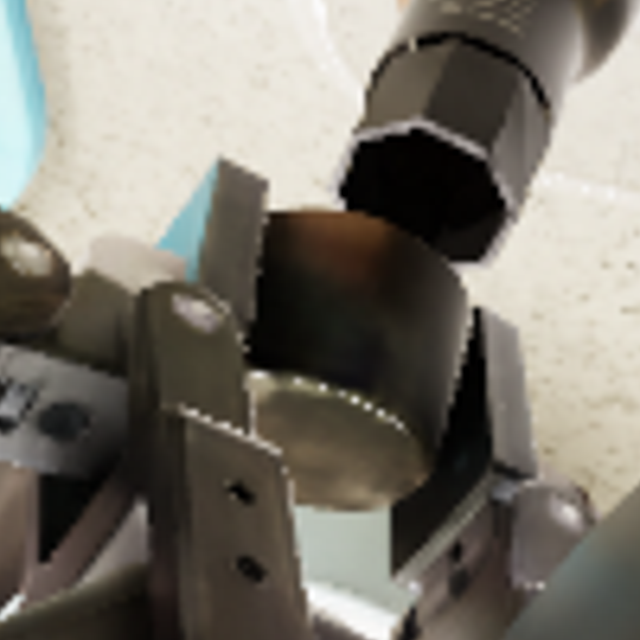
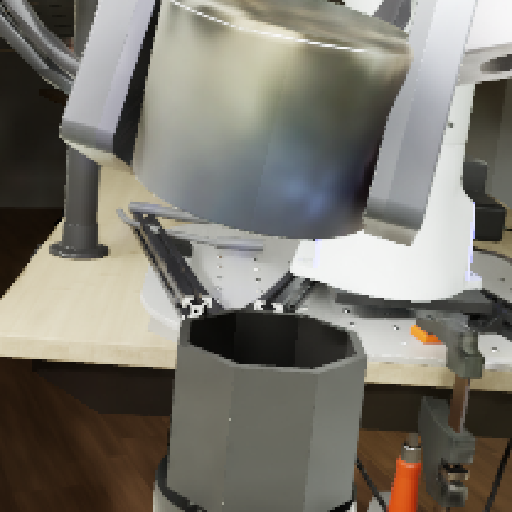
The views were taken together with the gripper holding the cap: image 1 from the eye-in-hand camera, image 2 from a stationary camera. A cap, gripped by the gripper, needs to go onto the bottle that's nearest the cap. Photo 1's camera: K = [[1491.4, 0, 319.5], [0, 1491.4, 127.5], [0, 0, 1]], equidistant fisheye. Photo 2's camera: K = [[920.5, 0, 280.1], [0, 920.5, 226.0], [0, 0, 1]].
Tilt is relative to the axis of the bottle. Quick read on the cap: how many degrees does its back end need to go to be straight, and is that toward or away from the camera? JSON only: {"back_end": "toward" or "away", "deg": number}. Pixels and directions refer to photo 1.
{"back_end": "toward", "deg": 12}
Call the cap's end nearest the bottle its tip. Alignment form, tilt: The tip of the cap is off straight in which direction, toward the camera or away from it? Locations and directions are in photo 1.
The tip is off straight by 12° toward the camera.
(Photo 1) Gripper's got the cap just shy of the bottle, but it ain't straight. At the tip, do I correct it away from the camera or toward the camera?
Away
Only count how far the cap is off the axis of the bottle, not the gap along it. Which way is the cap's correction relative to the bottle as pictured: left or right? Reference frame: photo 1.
Right
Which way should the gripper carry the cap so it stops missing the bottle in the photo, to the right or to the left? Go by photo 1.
It should carry it to the right.
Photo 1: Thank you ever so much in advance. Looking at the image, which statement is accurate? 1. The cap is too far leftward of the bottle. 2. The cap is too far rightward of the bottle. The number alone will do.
1
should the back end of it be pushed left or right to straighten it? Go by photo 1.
left
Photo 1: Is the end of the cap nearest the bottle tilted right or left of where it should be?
left
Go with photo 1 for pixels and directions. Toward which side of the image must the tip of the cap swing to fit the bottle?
Right
